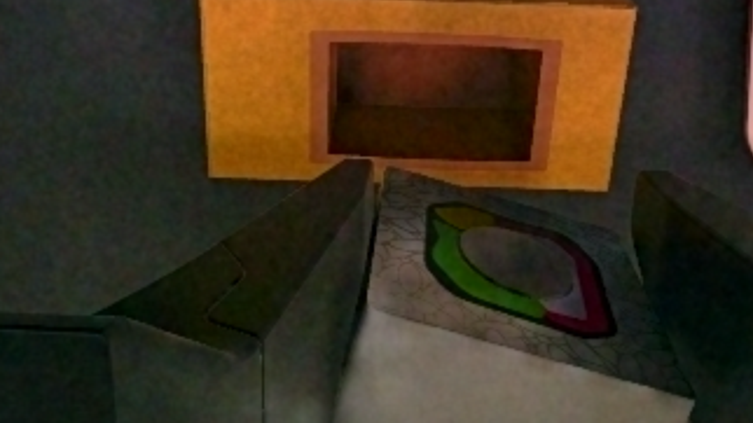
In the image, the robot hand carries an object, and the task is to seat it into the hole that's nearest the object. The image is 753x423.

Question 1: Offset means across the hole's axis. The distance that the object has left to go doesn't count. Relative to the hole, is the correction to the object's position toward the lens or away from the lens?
Toward the lens
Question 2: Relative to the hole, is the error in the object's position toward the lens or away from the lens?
Away from the lens
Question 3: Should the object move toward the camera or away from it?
toward
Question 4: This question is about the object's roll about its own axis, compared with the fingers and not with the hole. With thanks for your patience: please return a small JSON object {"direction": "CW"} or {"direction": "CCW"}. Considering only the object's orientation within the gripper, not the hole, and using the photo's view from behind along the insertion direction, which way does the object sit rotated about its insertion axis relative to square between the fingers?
{"direction": "CW"}
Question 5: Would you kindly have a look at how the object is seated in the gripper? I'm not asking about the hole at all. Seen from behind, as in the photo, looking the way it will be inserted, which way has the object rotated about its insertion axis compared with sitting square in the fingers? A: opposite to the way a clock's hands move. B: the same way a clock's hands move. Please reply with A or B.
B
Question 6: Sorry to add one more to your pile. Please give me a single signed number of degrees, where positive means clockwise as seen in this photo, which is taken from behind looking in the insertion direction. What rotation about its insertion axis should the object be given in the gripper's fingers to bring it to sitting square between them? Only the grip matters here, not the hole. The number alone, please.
-15
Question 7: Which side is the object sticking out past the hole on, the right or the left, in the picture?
right
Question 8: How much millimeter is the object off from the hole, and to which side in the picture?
5.3 mm to the right
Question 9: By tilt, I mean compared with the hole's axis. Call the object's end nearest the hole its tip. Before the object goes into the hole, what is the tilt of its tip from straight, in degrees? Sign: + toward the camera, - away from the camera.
-9°
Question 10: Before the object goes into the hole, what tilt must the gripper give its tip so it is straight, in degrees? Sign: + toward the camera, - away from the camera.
+9°
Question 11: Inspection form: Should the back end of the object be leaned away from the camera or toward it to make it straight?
The back end should be leaned 9° away from the camera.
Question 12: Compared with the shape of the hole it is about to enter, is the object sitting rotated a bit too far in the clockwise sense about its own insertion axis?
Yes
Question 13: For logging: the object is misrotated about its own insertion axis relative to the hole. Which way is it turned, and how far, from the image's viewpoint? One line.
clockwise 14 degrees
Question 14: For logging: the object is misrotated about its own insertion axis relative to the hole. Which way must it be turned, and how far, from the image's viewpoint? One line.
counterclockwise 14 degrees
